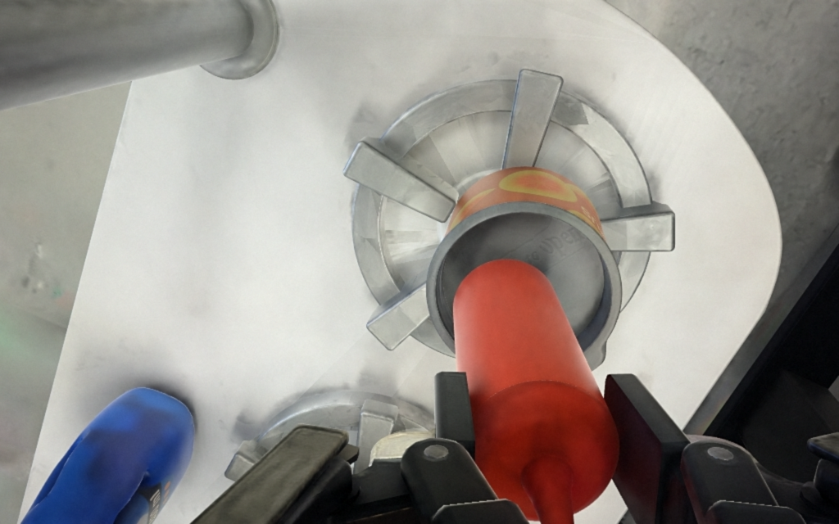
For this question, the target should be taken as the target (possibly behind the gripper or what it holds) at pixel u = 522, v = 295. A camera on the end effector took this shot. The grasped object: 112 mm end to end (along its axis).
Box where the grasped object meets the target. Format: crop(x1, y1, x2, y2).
crop(250, 74, 700, 524)
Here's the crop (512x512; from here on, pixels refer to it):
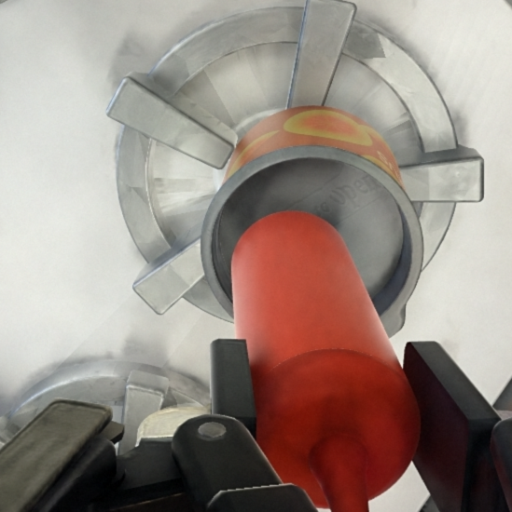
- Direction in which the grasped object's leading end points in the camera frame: [0.02, -0.32, 0.95]
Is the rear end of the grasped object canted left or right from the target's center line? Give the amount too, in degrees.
Right, 5.9 deg
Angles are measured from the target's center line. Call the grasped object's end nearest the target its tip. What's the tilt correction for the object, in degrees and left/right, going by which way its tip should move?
5.9° right
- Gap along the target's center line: 6.3 mm
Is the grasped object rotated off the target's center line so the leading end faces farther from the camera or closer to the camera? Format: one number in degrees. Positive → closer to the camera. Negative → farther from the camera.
-1.1
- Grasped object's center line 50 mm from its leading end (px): (309, 346)
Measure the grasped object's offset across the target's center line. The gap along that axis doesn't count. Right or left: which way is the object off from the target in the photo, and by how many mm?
Left, 5.9 mm
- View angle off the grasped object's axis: 23.2 deg
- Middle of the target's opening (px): (309, 252)
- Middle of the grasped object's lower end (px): (289, 264)
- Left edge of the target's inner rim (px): (211, 252)
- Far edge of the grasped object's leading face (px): (290, 316)
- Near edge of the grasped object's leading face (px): (288, 209)
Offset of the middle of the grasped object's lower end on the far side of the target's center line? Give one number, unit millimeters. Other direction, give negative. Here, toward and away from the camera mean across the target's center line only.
1.2
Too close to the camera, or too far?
Too far.
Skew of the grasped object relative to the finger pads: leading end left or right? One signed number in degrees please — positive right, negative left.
1.4
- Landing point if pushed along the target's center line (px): (289, 255)
